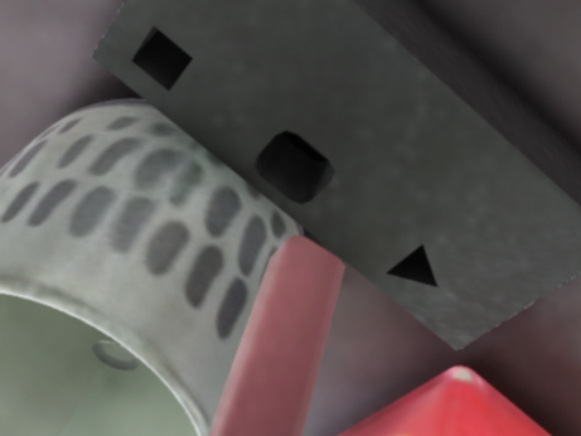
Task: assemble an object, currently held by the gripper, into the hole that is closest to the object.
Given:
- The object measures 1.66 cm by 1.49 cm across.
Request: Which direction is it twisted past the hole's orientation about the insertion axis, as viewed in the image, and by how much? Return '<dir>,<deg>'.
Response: counterclockwise,5
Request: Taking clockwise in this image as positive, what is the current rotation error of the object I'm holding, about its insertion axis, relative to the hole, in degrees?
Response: -5°
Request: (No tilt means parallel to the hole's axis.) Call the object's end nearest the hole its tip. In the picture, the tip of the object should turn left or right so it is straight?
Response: right
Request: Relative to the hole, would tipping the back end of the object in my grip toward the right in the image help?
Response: No
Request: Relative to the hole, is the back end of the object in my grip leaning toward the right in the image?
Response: Yes
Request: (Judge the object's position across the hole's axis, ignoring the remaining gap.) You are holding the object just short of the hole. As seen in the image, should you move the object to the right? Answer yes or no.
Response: No
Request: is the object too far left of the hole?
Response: no
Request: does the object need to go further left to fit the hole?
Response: yes
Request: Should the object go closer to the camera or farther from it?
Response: Closer
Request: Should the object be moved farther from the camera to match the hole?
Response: No
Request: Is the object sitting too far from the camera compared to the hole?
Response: Yes
